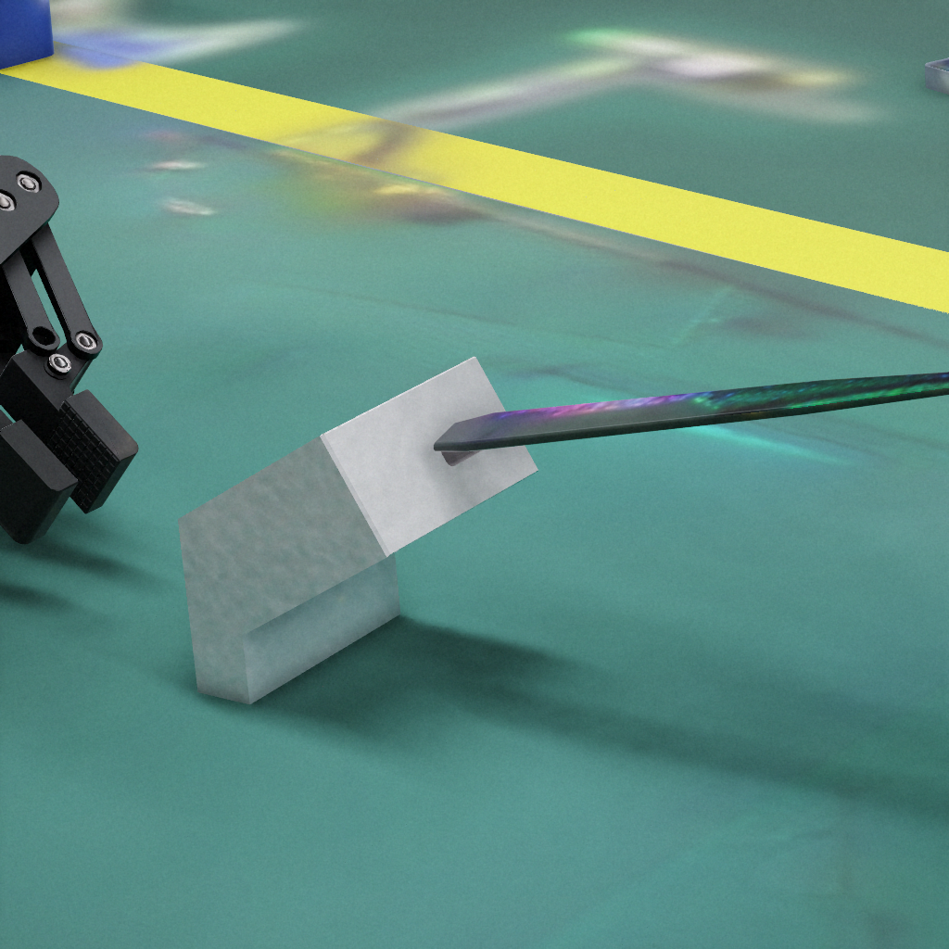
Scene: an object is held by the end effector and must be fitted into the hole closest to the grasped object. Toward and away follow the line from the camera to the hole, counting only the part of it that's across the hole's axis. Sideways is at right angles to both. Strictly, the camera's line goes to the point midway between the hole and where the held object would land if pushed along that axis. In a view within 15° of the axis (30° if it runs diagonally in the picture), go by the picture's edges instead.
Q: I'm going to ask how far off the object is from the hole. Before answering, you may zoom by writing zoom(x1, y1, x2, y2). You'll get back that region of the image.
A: zoom(270, 150, 670, 550)
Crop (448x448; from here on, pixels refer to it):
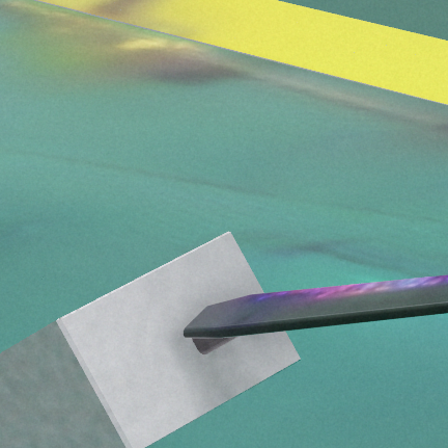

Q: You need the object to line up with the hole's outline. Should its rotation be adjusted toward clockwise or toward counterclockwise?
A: It should be adjusted toward clockwise.

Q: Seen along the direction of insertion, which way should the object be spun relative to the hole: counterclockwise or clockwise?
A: It should be spun clockwise.

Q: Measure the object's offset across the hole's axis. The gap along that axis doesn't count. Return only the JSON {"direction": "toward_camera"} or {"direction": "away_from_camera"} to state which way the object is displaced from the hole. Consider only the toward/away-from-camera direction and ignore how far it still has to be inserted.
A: {"direction": "toward_camera"}

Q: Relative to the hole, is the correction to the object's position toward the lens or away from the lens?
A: Away from the lens

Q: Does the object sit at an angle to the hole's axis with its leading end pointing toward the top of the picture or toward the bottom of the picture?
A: up

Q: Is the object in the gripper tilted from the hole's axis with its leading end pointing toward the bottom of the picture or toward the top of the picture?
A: up

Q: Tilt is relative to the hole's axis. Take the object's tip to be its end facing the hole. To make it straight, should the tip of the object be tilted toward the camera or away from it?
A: The tip should be tilted 5° away from the camera.

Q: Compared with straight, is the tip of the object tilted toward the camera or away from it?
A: The tip is tilted 5° toward the camera.
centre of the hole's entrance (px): [221, 331]
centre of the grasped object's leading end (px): [197, 321]
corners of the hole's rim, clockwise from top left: [188, 333], [240, 305], [253, 328], [201, 357]
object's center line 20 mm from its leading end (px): [297, 310]
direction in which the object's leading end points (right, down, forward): [-0.82, 0.08, 0.56]
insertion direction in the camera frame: [-0.66, 0.36, 0.66]
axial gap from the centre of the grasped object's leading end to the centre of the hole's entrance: 5.1 mm
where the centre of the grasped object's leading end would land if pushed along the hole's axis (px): [177, 332]
